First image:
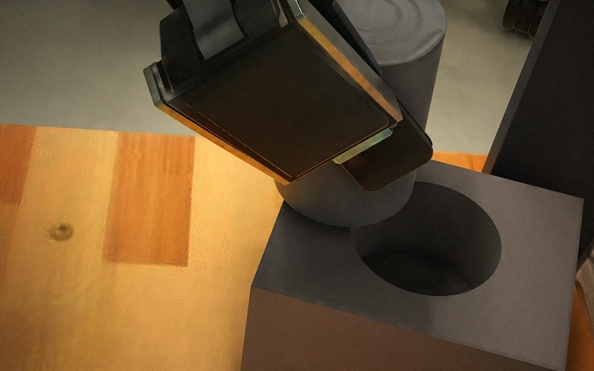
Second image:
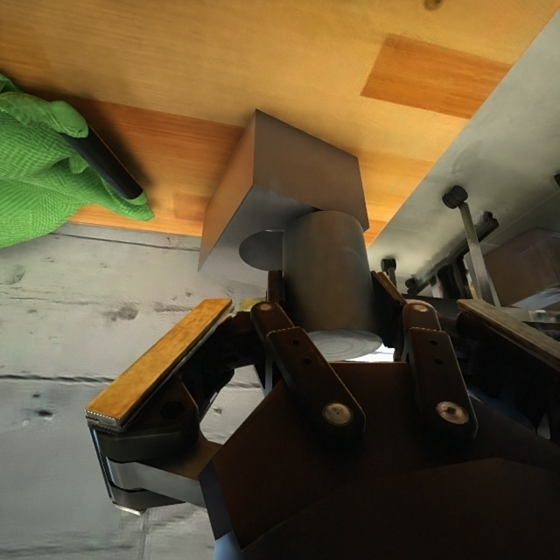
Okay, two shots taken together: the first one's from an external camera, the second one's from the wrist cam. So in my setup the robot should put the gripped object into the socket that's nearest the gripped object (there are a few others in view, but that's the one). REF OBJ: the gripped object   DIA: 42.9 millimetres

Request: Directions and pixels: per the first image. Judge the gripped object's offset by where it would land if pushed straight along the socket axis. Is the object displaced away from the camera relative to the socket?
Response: Yes

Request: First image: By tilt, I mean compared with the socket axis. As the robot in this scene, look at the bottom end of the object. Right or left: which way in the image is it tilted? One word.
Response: right

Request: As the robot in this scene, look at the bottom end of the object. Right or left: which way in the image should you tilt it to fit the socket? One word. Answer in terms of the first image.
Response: left

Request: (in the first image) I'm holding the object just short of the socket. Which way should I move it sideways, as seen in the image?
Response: Right.

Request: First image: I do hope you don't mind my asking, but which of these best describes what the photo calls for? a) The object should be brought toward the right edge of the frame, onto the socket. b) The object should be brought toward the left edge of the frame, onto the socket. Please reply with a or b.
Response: a

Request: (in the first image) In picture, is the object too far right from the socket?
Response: No
